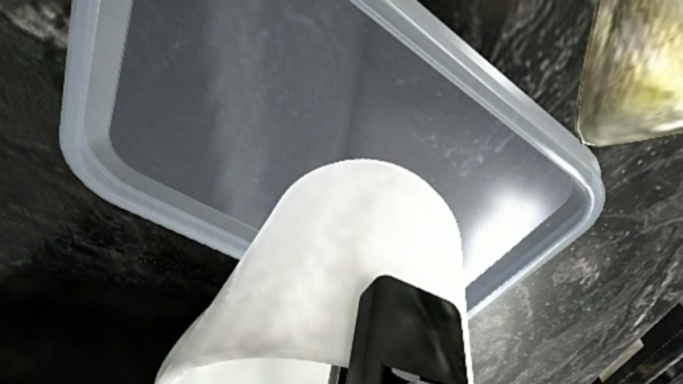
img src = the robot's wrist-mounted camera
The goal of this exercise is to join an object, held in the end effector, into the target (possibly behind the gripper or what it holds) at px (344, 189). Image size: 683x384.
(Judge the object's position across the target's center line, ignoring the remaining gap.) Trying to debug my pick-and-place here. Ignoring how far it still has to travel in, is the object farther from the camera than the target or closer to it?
Farther

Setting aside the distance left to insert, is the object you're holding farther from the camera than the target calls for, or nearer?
Farther

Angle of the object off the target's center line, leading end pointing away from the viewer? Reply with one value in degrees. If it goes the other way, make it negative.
1
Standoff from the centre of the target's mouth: 14 mm
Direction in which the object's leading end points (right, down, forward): [0.07, -0.61, 0.79]

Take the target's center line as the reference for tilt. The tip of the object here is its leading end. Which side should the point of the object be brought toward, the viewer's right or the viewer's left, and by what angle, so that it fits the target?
The viewer's left, 4°
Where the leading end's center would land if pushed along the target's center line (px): (372, 212)
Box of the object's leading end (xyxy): [292, 157, 449, 286]
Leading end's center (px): (370, 230)
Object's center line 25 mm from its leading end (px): (361, 269)
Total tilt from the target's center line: 4 deg
